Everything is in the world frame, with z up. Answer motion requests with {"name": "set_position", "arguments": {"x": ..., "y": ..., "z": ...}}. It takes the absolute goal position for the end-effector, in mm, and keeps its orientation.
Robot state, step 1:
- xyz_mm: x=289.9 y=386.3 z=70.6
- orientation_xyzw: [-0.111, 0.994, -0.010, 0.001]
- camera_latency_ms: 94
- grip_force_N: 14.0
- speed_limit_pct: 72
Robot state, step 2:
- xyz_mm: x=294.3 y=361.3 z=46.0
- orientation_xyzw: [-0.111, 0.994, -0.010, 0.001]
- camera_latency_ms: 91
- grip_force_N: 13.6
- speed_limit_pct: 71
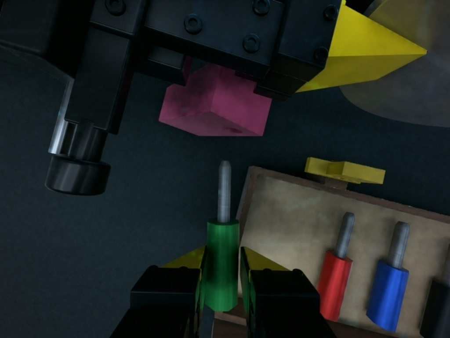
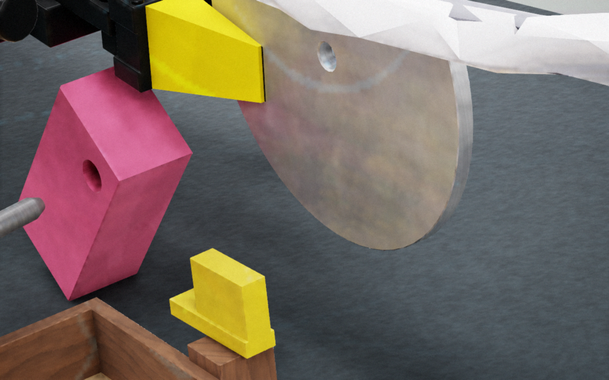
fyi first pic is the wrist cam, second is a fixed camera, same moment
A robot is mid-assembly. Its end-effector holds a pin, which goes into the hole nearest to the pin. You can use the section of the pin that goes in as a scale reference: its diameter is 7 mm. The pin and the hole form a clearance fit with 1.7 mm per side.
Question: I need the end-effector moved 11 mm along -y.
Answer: {"name": "set_position", "arguments": {"x": 294.3, "y": 350.3, "z": 46.0}}

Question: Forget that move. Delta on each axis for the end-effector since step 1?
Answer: x=4.4 y=-25.0 z=-24.6

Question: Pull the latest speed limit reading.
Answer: 71%
